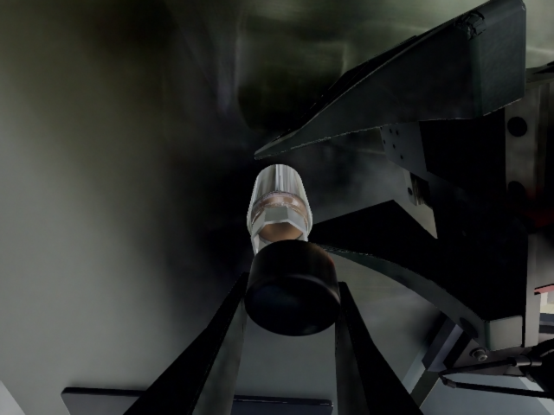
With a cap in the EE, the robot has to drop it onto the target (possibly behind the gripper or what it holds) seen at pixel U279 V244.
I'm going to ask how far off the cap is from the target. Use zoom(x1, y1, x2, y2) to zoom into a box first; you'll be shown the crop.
zoom(200, 170, 360, 330)
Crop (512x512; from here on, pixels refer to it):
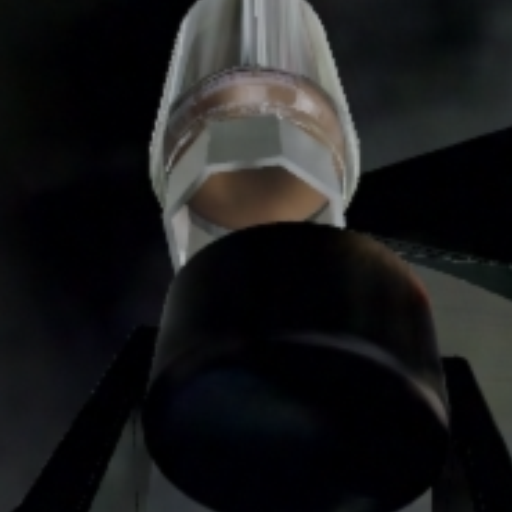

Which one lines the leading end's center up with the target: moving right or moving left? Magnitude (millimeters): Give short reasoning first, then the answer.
Leading end at (297, 323), target at (255, 237)
Gap along the axis ≈ 21.1 mm
Pushed straight on, it lands at (288, 237)
Its miss has a component of 32.7 px right
Scale that way ≈ 6.11 px/mm
Offset = 32.7 / 6.11 = 5.4 mm
Answer: Left, 5.4 mm

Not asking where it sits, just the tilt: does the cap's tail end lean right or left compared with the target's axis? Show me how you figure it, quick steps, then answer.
Leading end at (297, 323)
10 mm back along its center line: (295, 383)
If it were straight, that would be at (302, 377)
The difference has a component of 6.8 px left
At about 7.96 px/mm, that's 6.8 / 7.96 = 0.9 mm
Its tail end leans asin(0.9 / 10) = 5° that way, so its leading end points right
Answer: Left

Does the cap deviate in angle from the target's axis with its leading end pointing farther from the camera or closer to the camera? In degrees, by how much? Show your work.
Leading end at (297, 323)
10 mm back along its center line: (295, 383)
If it were straight, that would be at (302, 377)
The difference has a component of 6.3 px farther from the camera
At about 6.02 px/mm, that's 6.3 / 6.02 = 1.0 mm
Its tail end leans asin(1.0 / 10) = 6° that way, so its leading end points closer to the camera
Answer: Closer, 6°

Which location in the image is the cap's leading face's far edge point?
(301, 411)

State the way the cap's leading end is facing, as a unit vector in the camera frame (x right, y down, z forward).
[0.07, -0.52, 0.85]

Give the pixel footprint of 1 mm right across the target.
6.1

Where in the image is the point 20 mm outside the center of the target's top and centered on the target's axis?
(257, 318)
